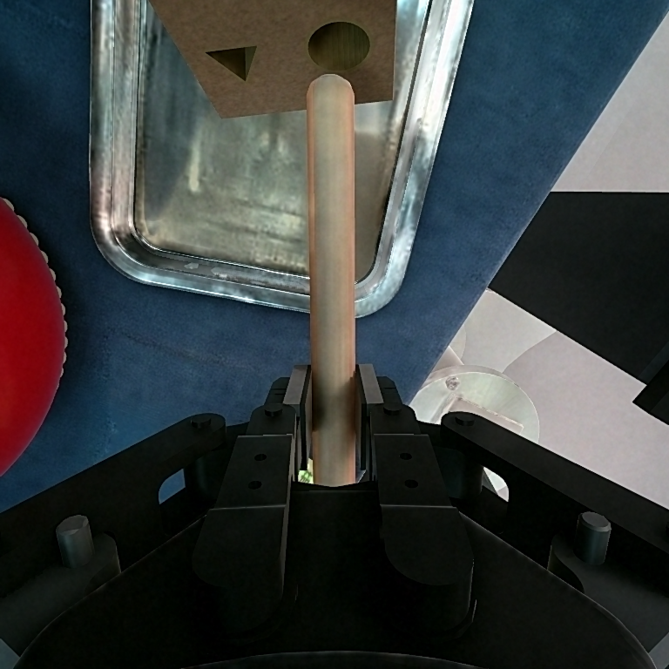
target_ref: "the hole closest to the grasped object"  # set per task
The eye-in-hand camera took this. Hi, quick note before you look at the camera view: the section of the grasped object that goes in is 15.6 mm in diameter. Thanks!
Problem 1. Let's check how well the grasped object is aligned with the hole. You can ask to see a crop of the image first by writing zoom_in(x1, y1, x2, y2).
zoom_in(190, 0, 530, 340)
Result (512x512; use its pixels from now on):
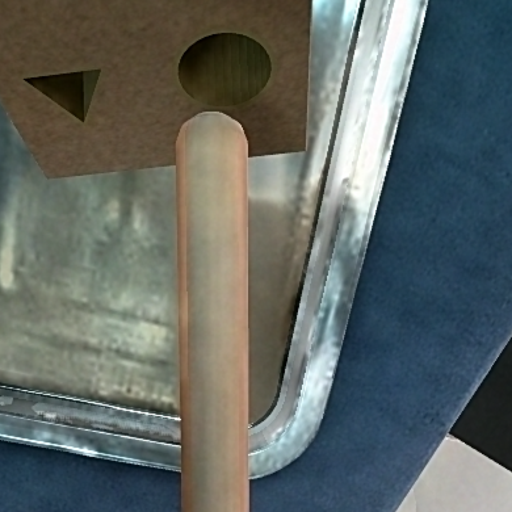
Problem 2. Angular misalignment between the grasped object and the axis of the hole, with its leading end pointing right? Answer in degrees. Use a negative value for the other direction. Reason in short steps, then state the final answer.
Leading end at (211, 120)
50 mm back along its center line: (213, 356)
If it were straight, that would be at (220, 343)
The difference has a component of 8.4 px left
At about 4.61 px/mm, that's 8.4 / 4.61 = 1.8 mm
Its back end leans asin(1.8 / 50) = 2° that way, so its leading end points right
=> 2
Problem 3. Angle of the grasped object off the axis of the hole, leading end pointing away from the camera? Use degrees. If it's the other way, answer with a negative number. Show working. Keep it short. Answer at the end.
If it were straight, the grasped object would be seen about 53° from end-on
It's seen about 67° from end-on
Its back end leans 67 - 53 = 14° farther from the camera, so its leading end points closer to the camera
=> -14
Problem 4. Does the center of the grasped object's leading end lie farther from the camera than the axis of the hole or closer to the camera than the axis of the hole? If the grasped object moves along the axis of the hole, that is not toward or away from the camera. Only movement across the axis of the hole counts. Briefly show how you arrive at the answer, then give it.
Leading end at (211, 120), hole at (224, 72)
Gap along the axis ≈ 17.4 mm
Pushed straight in, it lands at (208, 46)
Its miss has a component of 26.4 px closer to the camera
Scale that way ≈ 3.57 px/mm
Offset = 26.4 / 3.57 = 7.4 mm
=> closer
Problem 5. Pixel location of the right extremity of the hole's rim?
(271, 69)
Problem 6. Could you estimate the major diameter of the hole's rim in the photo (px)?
94 px
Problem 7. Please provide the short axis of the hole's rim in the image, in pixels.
73 px
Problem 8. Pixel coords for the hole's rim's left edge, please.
(177, 75)
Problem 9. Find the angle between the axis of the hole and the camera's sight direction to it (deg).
50 degrees
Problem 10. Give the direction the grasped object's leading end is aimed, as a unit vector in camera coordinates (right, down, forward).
[-0.01, -0.99, -0.13]
